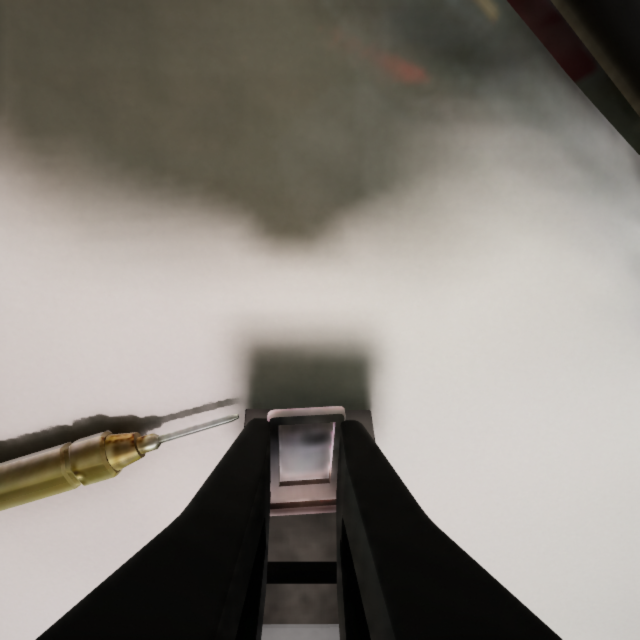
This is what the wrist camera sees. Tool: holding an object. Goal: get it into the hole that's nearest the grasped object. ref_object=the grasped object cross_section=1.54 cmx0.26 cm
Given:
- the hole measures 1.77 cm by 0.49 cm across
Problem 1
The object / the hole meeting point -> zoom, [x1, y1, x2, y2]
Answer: [150, 290, 500, 640]
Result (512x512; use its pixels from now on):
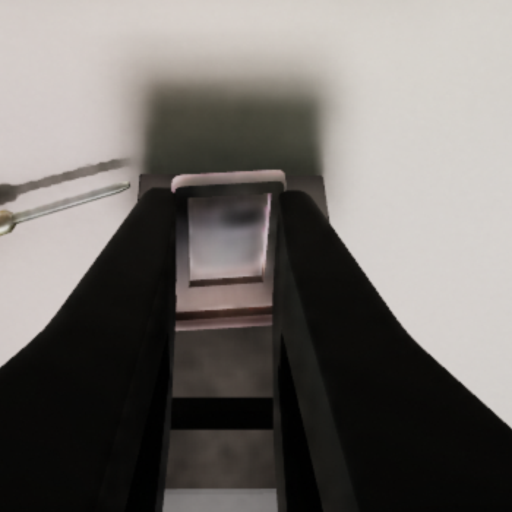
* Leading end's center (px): [224, 320]
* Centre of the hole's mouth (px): [237, 413]
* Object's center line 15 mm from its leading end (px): [219, 221]
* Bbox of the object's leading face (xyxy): [155, 307, 293, 334]
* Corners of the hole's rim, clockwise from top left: [165, 397], [306, 397], [310, 429], [164, 429]
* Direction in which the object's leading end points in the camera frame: [0.02, 0.83, 0.55]
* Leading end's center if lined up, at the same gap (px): [242, 302]
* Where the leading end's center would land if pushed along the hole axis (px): [220, 432]
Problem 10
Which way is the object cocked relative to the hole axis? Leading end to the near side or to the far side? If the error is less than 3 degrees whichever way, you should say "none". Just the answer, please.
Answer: none
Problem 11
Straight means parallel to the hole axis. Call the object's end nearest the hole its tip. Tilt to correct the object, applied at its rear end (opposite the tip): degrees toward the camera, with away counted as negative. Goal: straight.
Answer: -2°
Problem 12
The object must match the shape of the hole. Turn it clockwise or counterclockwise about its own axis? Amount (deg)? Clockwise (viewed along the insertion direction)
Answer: 2 degrees clockwise
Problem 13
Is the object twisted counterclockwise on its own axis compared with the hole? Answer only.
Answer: Yes
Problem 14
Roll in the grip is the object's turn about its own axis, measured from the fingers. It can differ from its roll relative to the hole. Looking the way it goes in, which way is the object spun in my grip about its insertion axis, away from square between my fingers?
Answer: Counterclockwise
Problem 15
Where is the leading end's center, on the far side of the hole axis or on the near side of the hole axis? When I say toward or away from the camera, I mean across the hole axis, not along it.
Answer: Near side
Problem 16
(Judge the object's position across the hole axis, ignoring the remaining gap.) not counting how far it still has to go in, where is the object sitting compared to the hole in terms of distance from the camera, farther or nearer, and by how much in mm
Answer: nearer, 3.0 mm
